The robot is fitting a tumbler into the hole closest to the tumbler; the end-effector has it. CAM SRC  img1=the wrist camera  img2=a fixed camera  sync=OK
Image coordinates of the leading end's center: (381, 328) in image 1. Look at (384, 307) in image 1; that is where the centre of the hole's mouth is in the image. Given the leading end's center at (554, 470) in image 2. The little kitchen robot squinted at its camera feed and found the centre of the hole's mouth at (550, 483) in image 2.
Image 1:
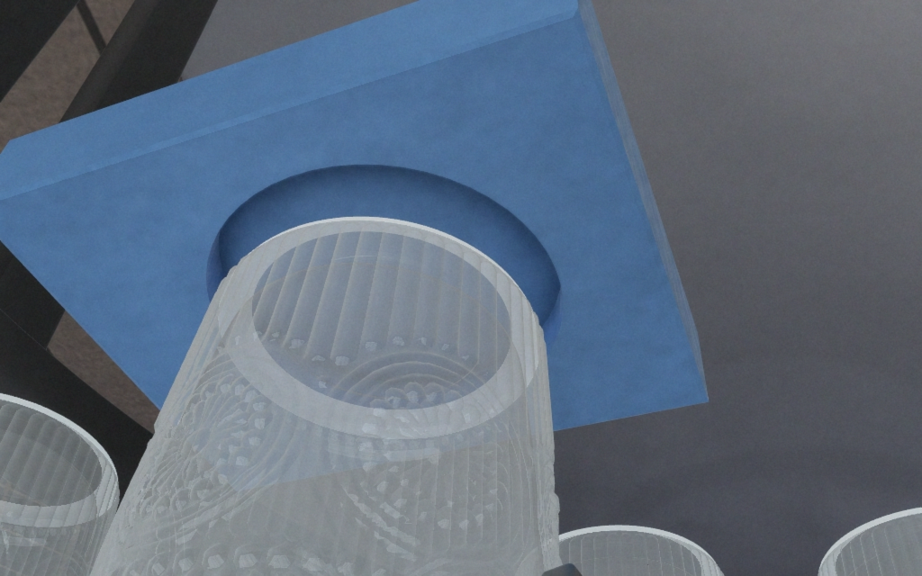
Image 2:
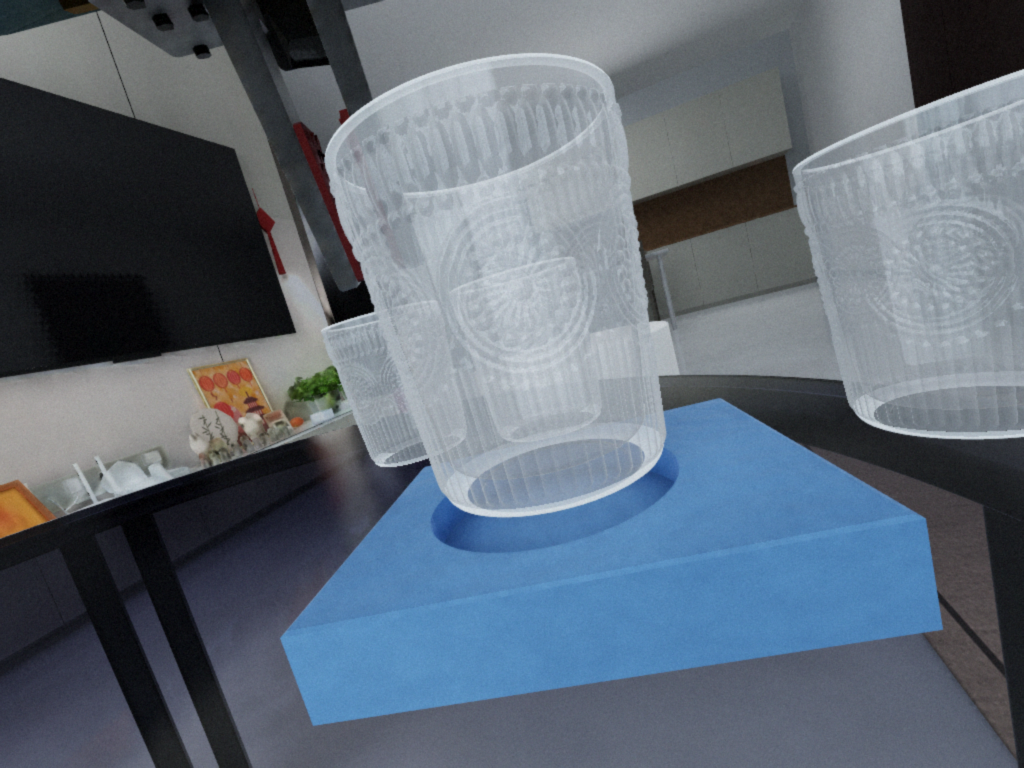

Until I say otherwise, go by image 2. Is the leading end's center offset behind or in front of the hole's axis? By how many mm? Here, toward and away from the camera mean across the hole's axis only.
behind, 3 mm
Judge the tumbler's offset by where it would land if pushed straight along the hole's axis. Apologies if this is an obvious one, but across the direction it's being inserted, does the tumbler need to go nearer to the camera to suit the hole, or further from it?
nearer
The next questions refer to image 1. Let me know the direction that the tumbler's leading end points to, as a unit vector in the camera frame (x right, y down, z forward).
[0.07, -0.70, 0.71]
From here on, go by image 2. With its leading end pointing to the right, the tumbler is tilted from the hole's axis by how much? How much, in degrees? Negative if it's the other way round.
-0.9
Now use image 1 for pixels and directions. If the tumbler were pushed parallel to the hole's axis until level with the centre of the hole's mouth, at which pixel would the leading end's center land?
(383, 319)
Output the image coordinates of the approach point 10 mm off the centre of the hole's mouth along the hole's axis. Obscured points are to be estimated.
(378, 343)
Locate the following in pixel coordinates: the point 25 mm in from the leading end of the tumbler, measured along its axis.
(364, 425)
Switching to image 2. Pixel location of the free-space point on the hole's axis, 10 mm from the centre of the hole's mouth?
(542, 452)
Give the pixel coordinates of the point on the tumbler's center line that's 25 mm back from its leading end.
(534, 391)
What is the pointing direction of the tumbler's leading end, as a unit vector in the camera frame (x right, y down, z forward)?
[0.25, 0.96, 0.13]
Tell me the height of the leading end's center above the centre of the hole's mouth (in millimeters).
3 mm
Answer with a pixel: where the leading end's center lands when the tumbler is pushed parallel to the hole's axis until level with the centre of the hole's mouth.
(556, 478)
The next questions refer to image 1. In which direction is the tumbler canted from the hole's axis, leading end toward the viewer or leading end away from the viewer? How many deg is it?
toward, 0.7°
